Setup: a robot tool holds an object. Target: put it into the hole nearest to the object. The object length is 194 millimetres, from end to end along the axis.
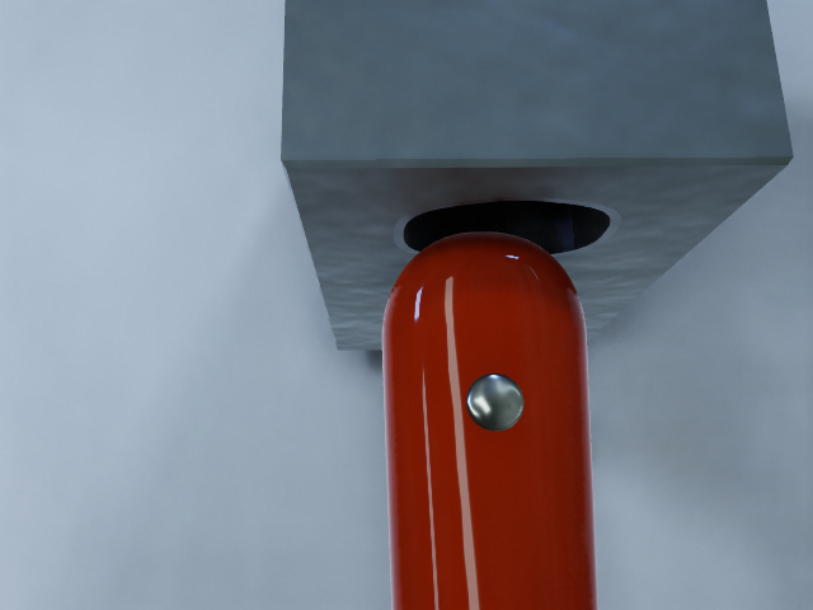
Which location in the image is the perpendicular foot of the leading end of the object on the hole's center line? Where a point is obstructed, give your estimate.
(505, 242)
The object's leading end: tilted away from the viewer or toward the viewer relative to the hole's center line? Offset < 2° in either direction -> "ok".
ok
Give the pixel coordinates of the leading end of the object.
(478, 236)
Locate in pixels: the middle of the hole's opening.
(504, 232)
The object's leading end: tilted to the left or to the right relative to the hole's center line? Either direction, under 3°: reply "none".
none
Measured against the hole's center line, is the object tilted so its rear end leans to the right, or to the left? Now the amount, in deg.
1° left
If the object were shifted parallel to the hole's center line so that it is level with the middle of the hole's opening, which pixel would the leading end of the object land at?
(478, 226)
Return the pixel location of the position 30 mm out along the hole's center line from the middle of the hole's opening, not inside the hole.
(524, 558)
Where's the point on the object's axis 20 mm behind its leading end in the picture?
(486, 452)
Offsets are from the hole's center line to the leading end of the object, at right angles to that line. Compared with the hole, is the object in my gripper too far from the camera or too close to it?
It's too close to the camera.
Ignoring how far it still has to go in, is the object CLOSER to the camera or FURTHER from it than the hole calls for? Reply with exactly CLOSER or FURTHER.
CLOSER
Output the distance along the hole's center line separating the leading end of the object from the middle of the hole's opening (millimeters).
1.1
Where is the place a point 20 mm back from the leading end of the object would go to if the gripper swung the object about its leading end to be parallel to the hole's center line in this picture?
(489, 452)
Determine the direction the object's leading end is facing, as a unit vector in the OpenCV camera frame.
[-0.01, -0.97, 0.25]
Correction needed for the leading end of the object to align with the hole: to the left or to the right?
Right
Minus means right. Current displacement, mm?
2.5 mm
